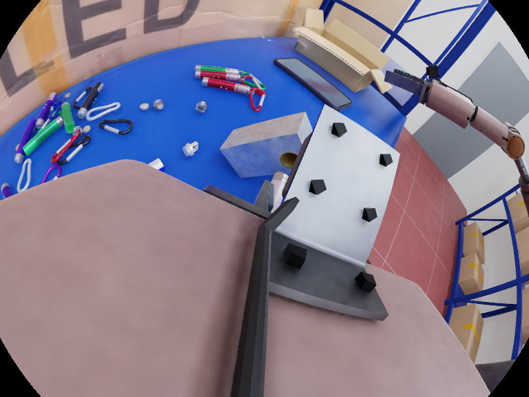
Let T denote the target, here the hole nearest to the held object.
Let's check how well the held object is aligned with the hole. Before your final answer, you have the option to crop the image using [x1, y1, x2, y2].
[240, 110, 340, 210]
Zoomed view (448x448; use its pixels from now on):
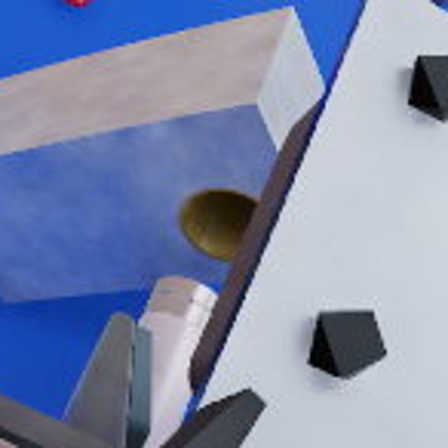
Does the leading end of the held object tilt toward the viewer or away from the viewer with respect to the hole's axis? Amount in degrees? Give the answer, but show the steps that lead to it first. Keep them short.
If it were straight, the held object would be seen about 50° from end-on
It's seen about 63° from end-on
Its back end leans 63 - 50 = 13° away from the viewer, so its leading end points toward the viewer
So: Toward, 13°
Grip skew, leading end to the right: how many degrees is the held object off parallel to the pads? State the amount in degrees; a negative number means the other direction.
1
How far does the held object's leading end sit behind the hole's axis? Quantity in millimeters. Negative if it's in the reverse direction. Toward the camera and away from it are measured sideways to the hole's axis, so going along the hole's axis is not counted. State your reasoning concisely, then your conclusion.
Leading end at (191, 289), hole at (229, 227)
Gap along the axis ≈ 7.5 mm
Pushed straight in, it lands at (202, 259)
Its miss has a component of 39.3 px away from the viewer
Scale that way ≈ 3.93 px/mm
Offset = 39.3 / 3.93 = 10.0 mm
So: 10.0
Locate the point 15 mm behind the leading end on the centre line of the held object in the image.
(160, 363)
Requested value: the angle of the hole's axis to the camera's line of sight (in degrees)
45°
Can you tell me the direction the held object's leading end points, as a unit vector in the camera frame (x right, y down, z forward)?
[0.38, -0.87, 0.33]
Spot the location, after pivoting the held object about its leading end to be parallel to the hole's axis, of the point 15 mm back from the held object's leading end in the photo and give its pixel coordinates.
(166, 354)
